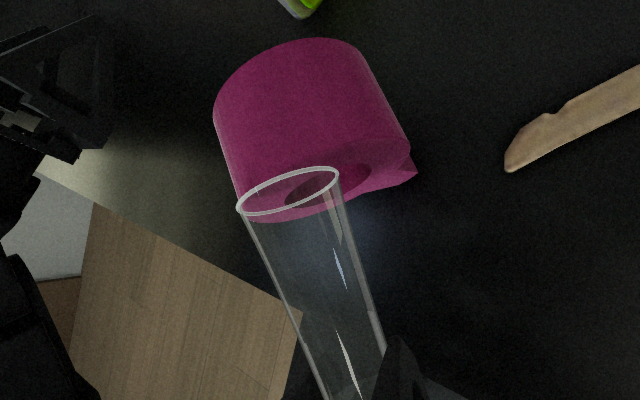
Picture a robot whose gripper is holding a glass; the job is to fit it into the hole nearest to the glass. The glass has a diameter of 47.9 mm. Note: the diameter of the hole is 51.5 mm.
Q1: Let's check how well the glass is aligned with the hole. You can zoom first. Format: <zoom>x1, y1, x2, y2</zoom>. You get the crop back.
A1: <zoom>10, 30, 380, 400</zoom>
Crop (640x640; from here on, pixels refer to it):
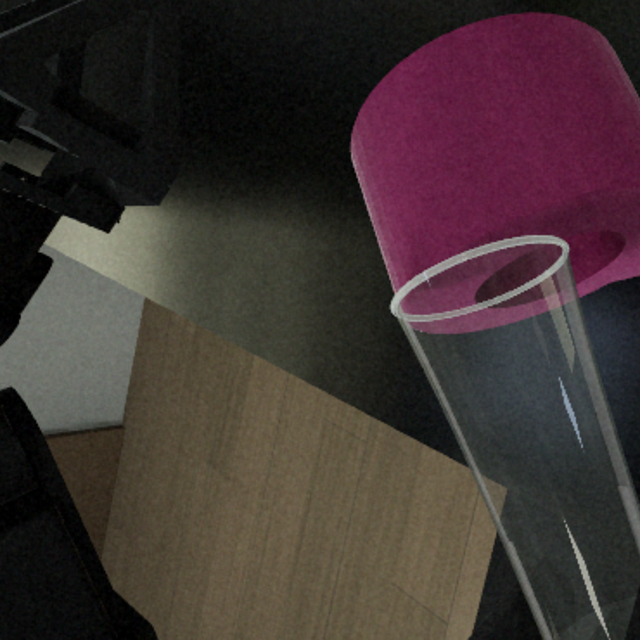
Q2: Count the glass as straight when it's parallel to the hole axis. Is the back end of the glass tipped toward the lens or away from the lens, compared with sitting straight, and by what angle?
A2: Away from the lens, 3°
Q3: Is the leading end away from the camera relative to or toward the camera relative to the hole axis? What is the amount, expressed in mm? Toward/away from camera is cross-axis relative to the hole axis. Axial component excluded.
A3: Toward, 30.0 mm
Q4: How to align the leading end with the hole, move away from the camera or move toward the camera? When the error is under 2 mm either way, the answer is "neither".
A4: Away
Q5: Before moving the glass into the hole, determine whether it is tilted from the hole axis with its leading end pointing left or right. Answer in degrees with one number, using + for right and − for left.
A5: 0
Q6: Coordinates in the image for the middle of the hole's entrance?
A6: [551, 273]
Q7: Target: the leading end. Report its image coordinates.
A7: [482, 279]
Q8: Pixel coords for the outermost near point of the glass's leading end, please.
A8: [462, 252]
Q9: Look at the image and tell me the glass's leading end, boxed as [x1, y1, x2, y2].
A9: [389, 234, 568, 316]
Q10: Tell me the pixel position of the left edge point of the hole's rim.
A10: [476, 303]
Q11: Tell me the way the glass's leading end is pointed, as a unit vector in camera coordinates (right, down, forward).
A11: [-0.36, -0.91, 0.23]
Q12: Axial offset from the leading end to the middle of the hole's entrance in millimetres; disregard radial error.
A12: 3.9 mm
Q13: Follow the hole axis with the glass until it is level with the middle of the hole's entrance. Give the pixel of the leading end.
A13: [477, 266]
